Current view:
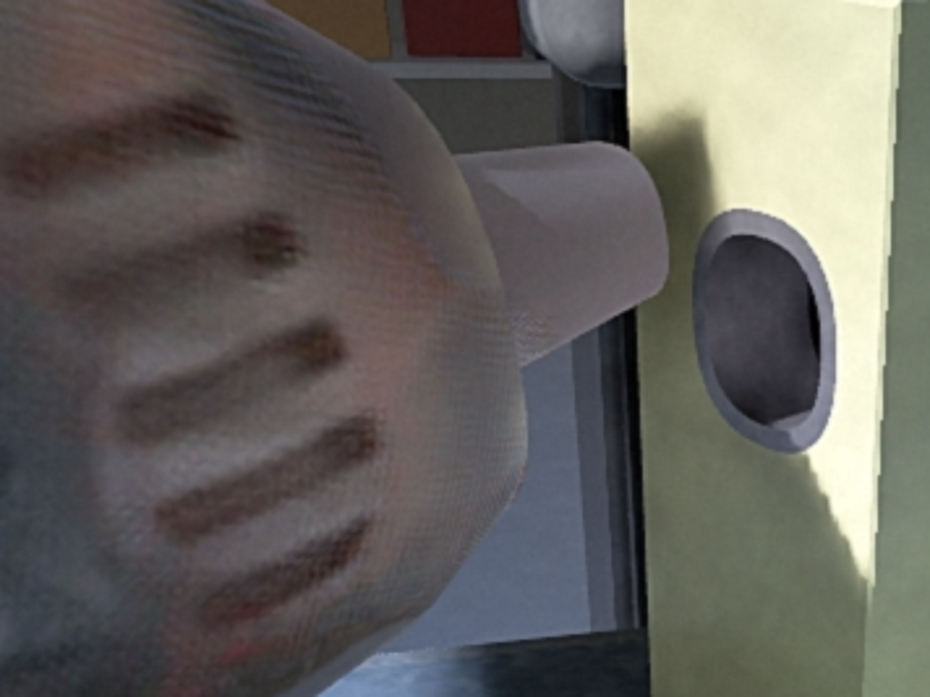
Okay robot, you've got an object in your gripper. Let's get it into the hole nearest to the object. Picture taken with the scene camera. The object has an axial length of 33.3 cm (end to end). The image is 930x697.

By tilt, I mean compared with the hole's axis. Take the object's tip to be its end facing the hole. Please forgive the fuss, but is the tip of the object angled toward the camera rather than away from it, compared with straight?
No
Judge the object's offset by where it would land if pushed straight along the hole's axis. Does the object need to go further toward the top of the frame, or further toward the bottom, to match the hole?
Further toward the bottom
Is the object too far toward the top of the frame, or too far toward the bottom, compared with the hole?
Too far toward the top
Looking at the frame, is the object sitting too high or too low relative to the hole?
Too high
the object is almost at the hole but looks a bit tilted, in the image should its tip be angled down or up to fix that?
its tip should be angled down.
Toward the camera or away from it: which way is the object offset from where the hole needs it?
Away
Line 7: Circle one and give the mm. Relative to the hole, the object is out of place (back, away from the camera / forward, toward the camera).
Back, away from the camera, 7 mm
